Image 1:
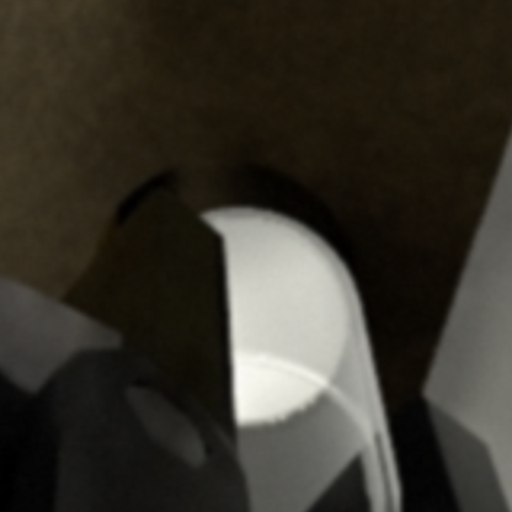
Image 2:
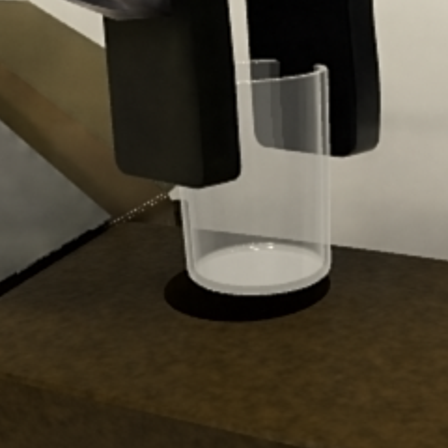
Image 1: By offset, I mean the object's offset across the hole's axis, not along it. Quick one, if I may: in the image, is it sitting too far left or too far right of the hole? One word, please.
right
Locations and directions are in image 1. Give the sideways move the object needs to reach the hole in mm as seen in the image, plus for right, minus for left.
-2.0 mm
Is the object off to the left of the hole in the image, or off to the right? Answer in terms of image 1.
It's off to the right.
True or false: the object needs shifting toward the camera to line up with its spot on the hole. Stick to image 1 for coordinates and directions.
True
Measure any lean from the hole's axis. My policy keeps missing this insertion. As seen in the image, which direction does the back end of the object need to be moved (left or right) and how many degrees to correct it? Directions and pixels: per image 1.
Left, 3 degrees
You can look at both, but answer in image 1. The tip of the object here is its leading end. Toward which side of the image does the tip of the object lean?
Left
